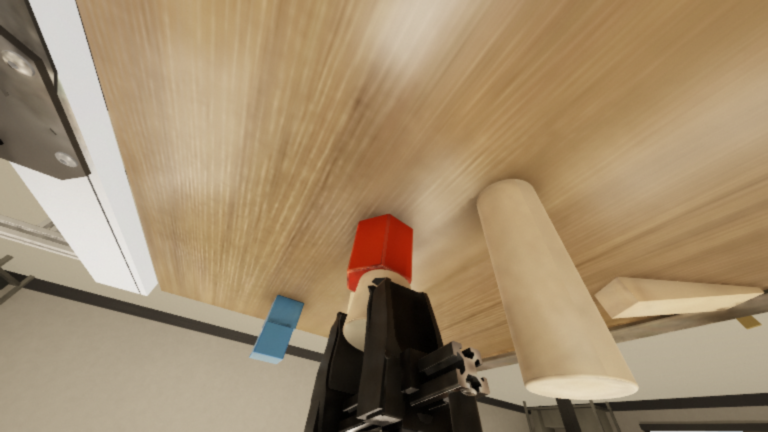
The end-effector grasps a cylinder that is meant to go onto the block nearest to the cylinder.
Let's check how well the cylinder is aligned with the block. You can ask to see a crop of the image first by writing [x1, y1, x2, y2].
[290, 170, 440, 320]
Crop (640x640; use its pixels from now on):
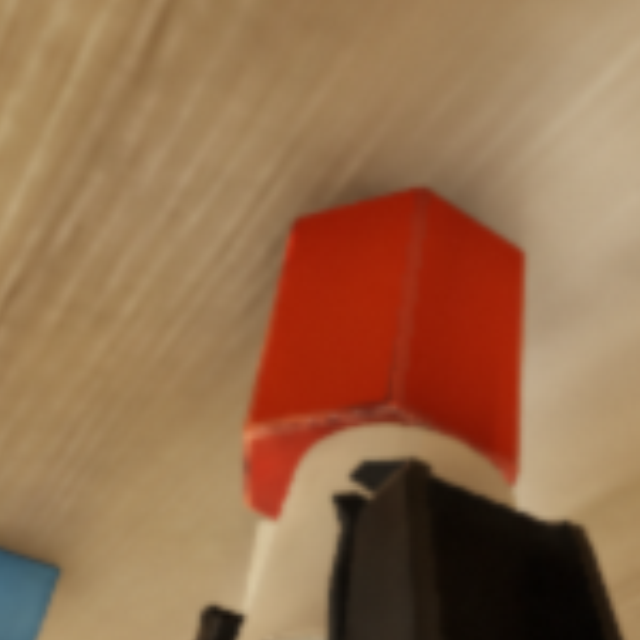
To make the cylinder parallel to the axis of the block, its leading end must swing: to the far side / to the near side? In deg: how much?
near side, 12°
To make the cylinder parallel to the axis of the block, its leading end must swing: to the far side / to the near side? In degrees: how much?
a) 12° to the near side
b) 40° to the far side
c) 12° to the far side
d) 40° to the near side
a
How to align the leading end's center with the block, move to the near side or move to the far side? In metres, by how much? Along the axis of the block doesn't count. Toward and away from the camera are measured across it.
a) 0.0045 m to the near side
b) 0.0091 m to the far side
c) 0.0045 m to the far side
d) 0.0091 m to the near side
b
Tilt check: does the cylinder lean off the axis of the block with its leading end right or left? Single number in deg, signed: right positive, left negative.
+5
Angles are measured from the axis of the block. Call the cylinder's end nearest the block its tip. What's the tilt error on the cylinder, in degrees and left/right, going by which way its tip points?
5° right
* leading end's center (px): [405, 503]
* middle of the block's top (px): [373, 492]
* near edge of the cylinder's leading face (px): [418, 423]
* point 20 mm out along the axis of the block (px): [354, 638]
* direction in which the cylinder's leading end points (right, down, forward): [0.18, -0.54, 0.82]
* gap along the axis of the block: 0.0058 m
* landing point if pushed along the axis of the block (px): [409, 463]
